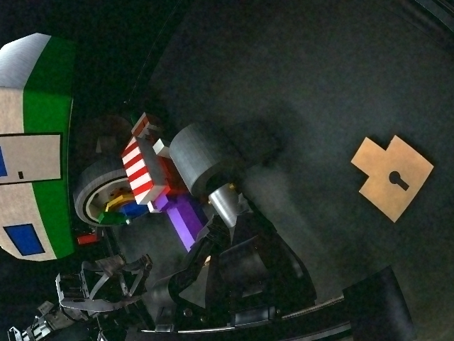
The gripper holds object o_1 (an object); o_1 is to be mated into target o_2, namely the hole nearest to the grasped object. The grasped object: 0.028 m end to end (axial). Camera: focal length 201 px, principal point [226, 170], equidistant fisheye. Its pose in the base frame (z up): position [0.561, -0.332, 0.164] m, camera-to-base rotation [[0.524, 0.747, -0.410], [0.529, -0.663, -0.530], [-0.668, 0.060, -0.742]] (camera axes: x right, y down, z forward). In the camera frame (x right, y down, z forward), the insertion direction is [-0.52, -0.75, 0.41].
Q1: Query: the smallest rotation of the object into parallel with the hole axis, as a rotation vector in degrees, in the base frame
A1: [0, -12, 10]

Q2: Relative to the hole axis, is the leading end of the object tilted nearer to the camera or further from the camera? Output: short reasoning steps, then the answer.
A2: If it were straight, the object would be seen about 69° from end-on
It's seen about 84° from end-on
Its rear end leans 84 - 69 = 15° further from the camera, so its leading end points nearer to the camera
=> nearer

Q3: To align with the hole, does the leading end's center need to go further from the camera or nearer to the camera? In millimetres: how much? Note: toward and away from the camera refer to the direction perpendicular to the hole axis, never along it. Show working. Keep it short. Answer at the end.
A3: Leading end at [218, 189], hole at [218, 178]
Gap along the axis ≈ 6.3 mm
Pushed straight in, it lands at [214, 183]
Its miss has a component of 1.1 px further from the camera
Scale that way ≈ 0.53 px/mm
Offset = 1.1 / 0.53 = 2.1 mm
=> 2.1 mm nearer

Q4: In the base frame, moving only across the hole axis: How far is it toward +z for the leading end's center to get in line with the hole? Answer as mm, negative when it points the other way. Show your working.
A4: Move to the right ≈ 4.6 mm, along [0.00, 0.77, -0.64]
Move further from the camera ≈ -2.1 mm, along [0.00, -0.64, -0.77]
z: 4.6 × -0.64 + -2.1 × -0.77 = -1.3 mm
=> -1.3

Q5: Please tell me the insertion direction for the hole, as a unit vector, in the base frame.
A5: [-1.00, 0.00, 0.00]

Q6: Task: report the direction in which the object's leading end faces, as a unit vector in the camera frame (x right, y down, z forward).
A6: [-0.55, -0.82, 0.16]

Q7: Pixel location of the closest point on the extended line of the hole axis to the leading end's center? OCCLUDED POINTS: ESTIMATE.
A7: [223, 185]

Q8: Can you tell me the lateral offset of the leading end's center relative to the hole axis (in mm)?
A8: 5.0
